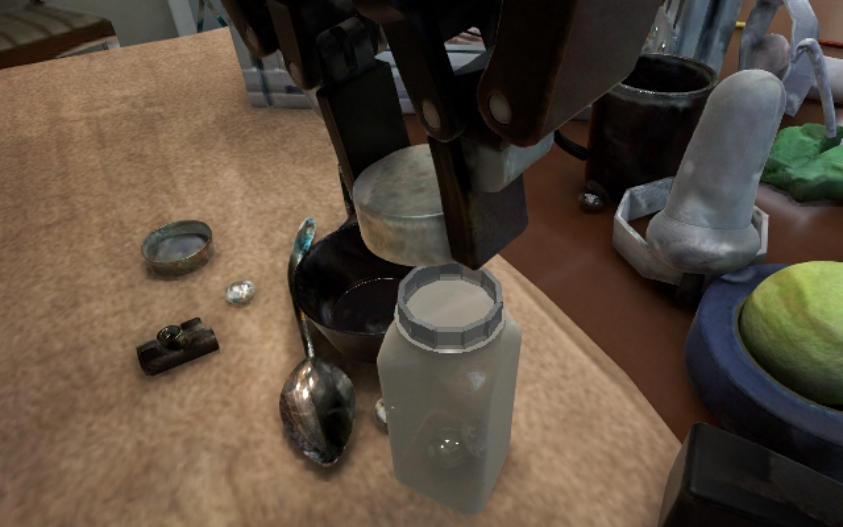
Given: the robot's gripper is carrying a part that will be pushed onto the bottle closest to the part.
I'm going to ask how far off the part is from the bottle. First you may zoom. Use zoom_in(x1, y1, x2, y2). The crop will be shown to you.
zoom_in(260, 110, 590, 440)
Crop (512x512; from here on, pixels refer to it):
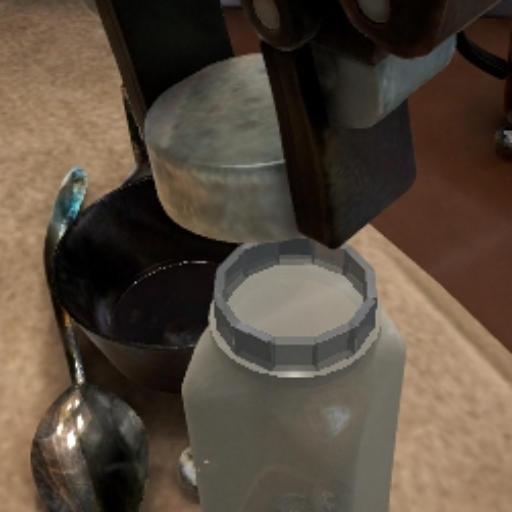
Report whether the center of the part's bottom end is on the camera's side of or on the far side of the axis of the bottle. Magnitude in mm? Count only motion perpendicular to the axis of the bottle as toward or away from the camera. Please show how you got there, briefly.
Leading end at (268, 177), bottle at (294, 283)
Gap along the axis ≈ 32.7 mm
Pushed straight on, it lands at (273, 303)
Its miss has a component of 19.8 px towards the camera
Scale that way ≈ 3.31 px/mm
Offset = 19.8 / 3.31 = 6.0 mm
So: Camera's side, 6.0 mm
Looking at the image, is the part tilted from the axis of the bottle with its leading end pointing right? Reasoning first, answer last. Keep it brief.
Leading end at (268, 177)
10 mm back along its center line: (262, 131)
If it were straight, that would be at (266, 132)
The difference has a component of 4.9 px left
At about 5.66 px/mm, that's 4.9 / 5.66 = 0.9 mm
Its tail end leans asin(0.9 / 10) = 5° that way, so its leading end points right
So: Yes
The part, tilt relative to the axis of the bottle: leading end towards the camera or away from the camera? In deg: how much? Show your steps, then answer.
If it were straight, the part would be seen about 53° from end-on
It's seen about 56° from end-on
Its tail end leans 56 - 53 = 3° away from the camera, so its leading end points towards the camera
So: Towards, 3 degrees
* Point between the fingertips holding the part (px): (275, 168)
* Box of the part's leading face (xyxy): [159, 121, 380, 247]
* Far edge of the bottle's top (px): (292, 230)
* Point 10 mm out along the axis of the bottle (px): (293, 248)
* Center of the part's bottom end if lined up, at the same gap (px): (292, 158)
